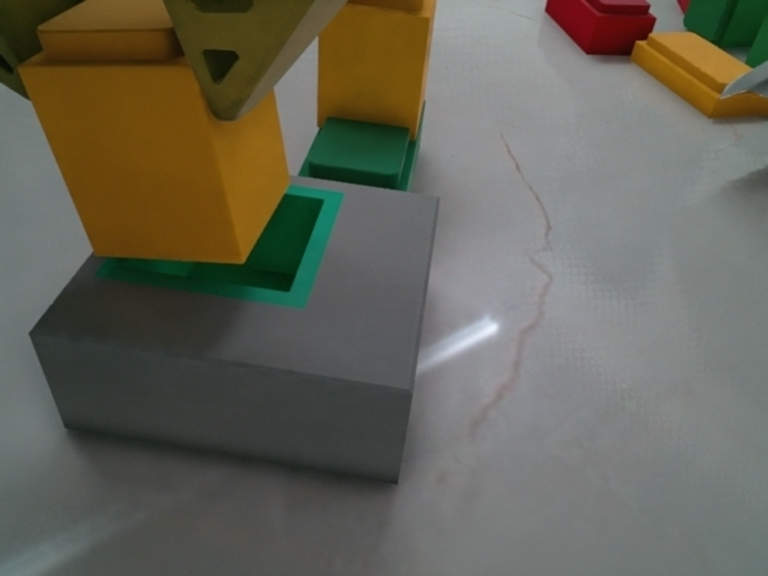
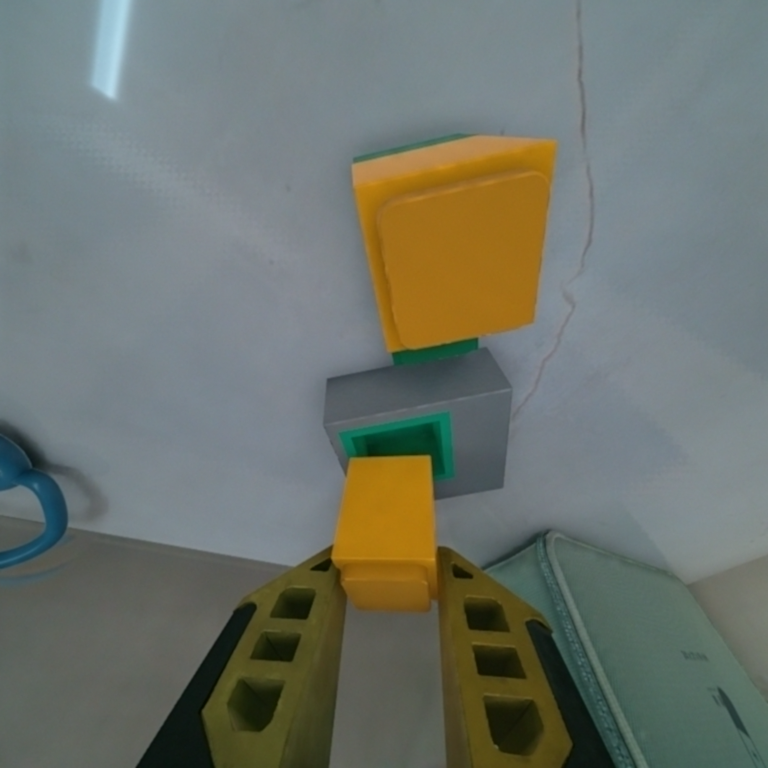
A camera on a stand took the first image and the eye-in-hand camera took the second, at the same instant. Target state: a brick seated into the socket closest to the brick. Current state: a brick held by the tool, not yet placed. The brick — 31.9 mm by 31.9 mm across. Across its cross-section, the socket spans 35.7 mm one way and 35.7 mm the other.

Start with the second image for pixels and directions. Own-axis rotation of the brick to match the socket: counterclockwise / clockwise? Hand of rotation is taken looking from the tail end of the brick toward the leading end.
counterclockwise
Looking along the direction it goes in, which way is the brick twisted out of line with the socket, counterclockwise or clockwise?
It's twisted 2° clockwise out of line.
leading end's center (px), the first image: (199, 216)
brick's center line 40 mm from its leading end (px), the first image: (144, 25)
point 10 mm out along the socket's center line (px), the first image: (229, 193)
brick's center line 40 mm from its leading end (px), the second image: (388, 585)
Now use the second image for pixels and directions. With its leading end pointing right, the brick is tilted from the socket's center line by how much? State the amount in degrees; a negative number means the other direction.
9
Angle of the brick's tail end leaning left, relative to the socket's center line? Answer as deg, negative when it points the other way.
9
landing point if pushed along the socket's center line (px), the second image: (392, 467)
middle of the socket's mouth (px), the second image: (401, 457)
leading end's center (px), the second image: (394, 480)
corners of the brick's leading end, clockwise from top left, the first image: (163, 178), (291, 182), (243, 264), (94, 256)
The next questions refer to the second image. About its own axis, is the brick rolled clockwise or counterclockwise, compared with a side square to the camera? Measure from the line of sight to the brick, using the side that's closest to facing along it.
counterclockwise
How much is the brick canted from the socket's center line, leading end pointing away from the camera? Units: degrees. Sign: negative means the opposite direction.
1
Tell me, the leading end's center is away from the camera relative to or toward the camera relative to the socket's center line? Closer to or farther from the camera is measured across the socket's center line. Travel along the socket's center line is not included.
away
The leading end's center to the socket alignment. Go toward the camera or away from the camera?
toward
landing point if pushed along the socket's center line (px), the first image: (202, 242)
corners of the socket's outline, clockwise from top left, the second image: (350, 437), (439, 420), (445, 474), (369, 487)
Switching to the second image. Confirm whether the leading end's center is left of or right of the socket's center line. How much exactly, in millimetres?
left, 4.5 mm
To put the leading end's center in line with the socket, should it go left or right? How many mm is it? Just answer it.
right, 4.5 mm
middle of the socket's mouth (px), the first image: (232, 230)
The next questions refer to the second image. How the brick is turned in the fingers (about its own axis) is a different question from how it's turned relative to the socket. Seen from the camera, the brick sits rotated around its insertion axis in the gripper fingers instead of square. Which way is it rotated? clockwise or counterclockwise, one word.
counterclockwise
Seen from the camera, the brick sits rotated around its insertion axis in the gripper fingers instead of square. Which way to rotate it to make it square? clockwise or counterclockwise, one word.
clockwise
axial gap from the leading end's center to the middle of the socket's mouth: 6.8 mm
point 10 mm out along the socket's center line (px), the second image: (404, 476)
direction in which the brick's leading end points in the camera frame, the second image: [0.07, -0.62, 0.78]
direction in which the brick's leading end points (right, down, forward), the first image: [0.07, 0.78, 0.62]
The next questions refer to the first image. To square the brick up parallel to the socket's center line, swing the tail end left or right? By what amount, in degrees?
right, 8°
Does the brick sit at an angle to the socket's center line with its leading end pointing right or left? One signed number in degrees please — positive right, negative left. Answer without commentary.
8
